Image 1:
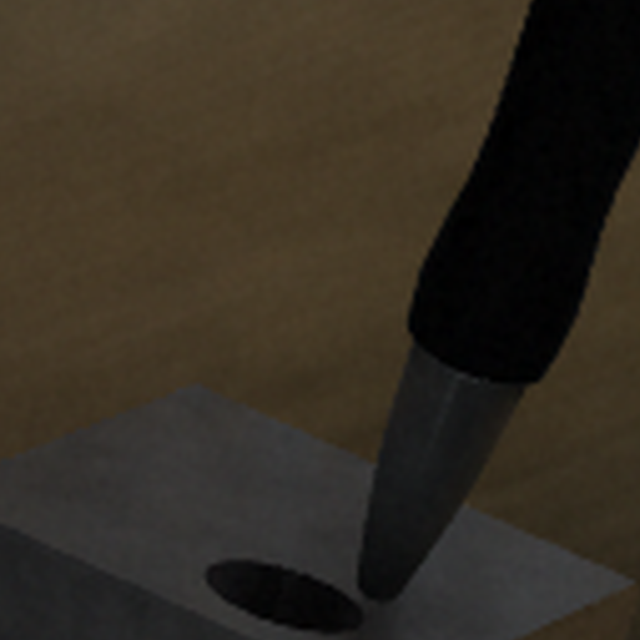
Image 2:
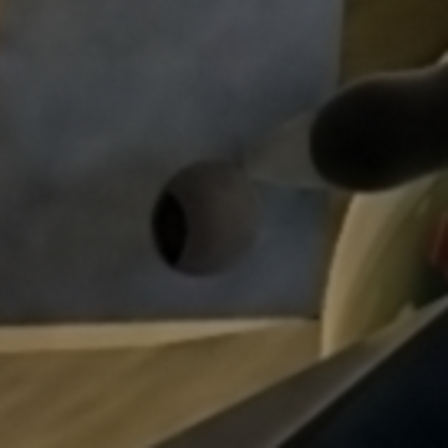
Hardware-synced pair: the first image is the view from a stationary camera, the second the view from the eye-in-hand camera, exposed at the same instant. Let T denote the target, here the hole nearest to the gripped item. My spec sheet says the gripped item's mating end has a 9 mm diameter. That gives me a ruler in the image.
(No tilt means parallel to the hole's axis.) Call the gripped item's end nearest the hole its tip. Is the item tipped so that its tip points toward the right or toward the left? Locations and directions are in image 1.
Its tip points toward the left.

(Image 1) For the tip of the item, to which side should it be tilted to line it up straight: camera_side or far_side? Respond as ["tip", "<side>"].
["tip", "camera_side"]

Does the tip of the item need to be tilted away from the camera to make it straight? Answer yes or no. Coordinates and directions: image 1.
no

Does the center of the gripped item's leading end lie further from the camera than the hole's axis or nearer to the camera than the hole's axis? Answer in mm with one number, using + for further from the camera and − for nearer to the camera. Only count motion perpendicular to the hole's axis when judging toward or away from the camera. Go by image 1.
3.3

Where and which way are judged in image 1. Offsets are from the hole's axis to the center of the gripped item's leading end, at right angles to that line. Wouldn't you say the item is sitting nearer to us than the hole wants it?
No

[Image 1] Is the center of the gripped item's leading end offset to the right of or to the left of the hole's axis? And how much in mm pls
Right, 5.3 mm

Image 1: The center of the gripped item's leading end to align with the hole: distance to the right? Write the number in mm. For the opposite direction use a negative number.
-5.3
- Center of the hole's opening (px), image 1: x=284, y=596
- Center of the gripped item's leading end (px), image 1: x=374, y=594
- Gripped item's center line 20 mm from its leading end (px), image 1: x=488, y=318
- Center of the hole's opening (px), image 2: x=207, y=217
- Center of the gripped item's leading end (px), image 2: x=255, y=162
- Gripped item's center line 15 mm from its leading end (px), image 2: x=338, y=142
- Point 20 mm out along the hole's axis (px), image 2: x=301, y=194
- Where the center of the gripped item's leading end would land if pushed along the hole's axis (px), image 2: x=252, y=163
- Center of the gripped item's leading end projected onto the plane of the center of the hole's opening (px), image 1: x=371, y=604
